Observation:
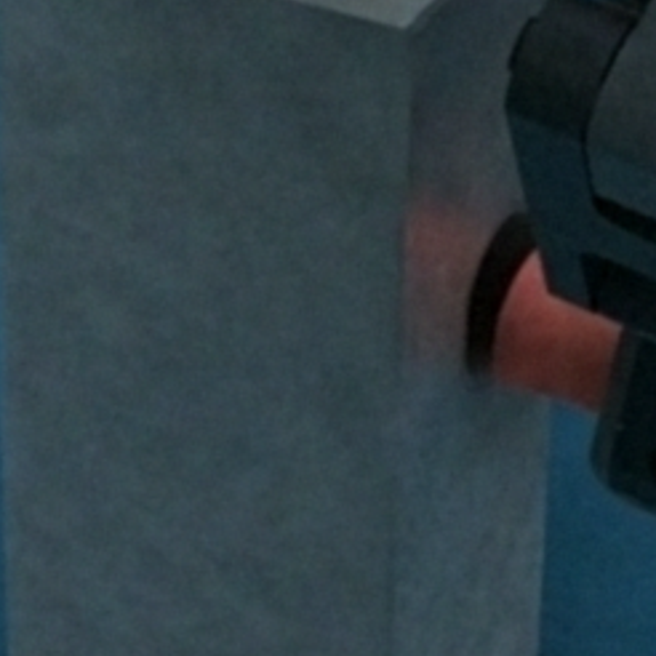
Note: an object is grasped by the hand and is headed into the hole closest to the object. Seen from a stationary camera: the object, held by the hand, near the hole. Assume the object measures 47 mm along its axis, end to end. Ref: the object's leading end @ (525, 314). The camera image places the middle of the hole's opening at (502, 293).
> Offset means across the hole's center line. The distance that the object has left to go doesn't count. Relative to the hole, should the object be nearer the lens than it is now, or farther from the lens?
Nearer

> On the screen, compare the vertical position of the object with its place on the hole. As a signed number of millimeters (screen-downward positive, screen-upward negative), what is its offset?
+1.5 mm
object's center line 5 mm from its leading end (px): (568, 329)
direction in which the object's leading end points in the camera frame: [-0.84, -0.33, 0.43]
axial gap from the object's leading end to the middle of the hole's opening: 2.6 mm
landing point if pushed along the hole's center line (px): (502, 308)
